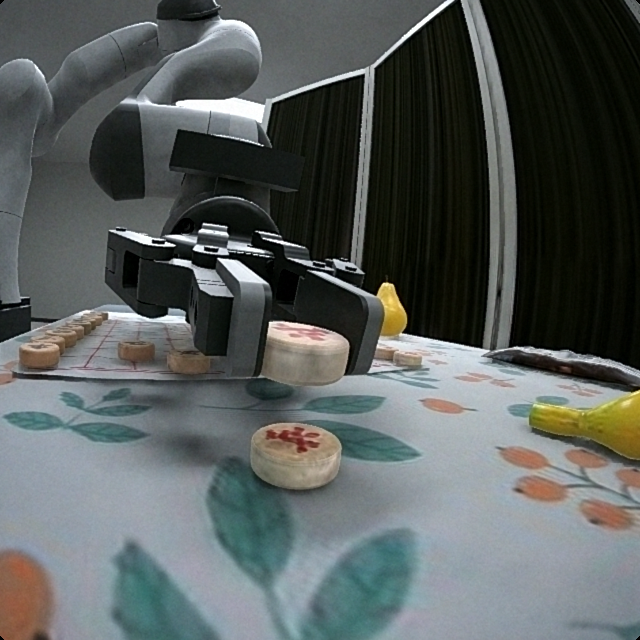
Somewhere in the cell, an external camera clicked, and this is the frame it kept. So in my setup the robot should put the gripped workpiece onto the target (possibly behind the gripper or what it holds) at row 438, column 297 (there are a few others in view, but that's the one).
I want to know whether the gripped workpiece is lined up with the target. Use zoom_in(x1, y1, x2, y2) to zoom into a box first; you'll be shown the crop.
zoom_in(200, 290, 410, 500)
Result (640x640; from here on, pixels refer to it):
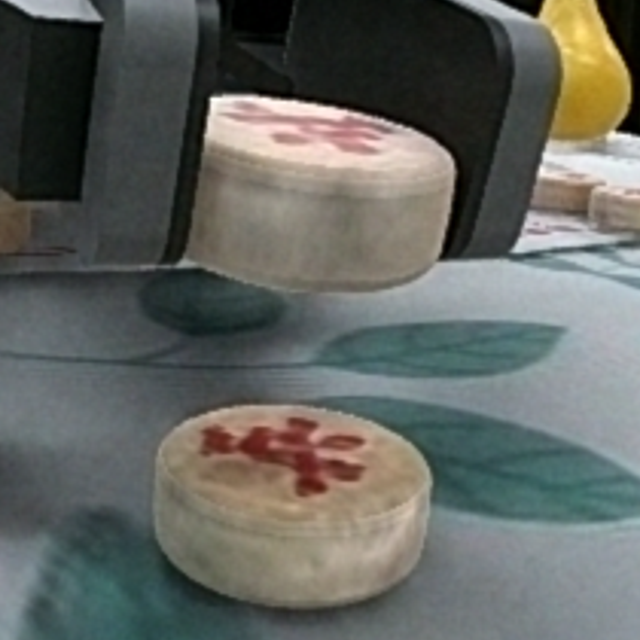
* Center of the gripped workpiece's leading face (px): (290, 239)
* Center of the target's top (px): (295, 452)
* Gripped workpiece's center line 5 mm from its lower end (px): (299, 183)
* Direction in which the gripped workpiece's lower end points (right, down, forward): [-0.16, 0.97, 0.17]
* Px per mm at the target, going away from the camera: 4.7
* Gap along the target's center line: 20.0 mm
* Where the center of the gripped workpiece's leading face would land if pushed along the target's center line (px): (272, 455)

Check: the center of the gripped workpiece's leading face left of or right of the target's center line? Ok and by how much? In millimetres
Left, 2.0 mm

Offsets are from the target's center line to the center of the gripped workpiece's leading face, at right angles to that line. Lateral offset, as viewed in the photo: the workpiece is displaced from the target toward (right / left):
Left

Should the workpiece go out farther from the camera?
Yes

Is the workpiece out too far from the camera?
No

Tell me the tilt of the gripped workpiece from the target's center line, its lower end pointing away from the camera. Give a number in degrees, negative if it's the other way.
7

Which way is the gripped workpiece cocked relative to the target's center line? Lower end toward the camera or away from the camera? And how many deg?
Away, 7°

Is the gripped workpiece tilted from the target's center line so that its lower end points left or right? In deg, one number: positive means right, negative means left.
-3

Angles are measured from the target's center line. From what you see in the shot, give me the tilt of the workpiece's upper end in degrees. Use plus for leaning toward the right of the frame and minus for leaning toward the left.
3°
